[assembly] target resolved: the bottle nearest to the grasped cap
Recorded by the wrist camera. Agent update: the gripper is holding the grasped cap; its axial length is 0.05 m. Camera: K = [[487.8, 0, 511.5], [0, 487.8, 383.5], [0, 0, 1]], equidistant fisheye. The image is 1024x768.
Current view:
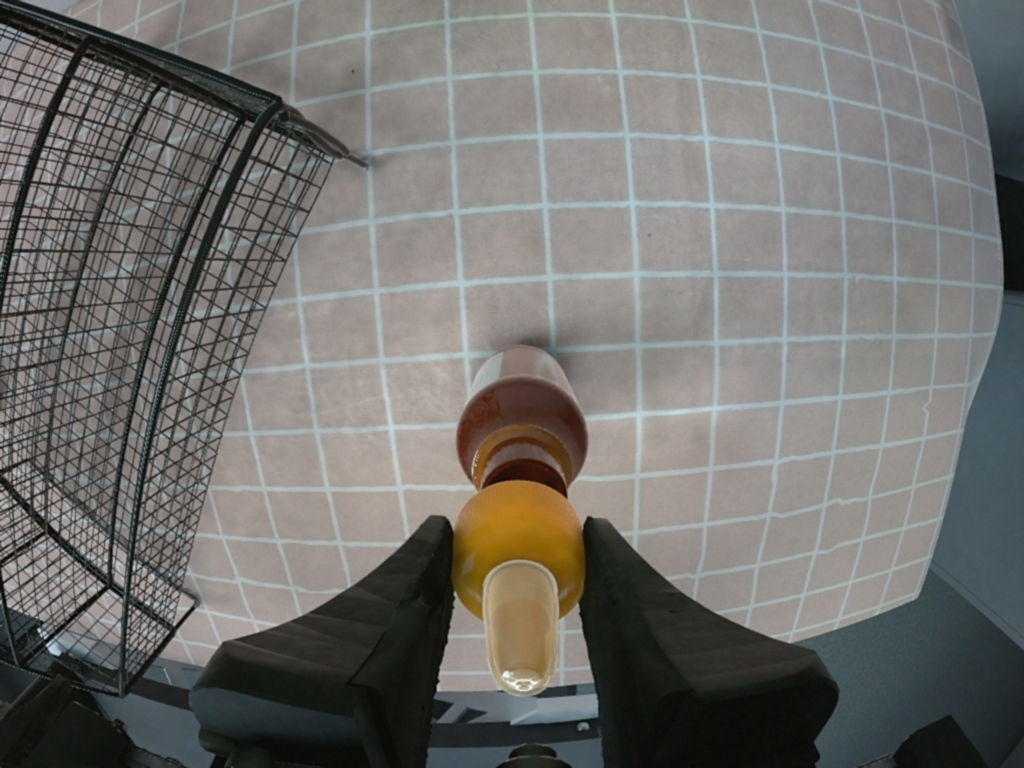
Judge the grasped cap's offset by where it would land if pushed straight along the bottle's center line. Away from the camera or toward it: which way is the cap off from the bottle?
away
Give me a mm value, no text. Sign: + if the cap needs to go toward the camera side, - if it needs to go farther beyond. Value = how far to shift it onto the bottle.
3
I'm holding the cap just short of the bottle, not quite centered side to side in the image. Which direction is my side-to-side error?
Leftward.
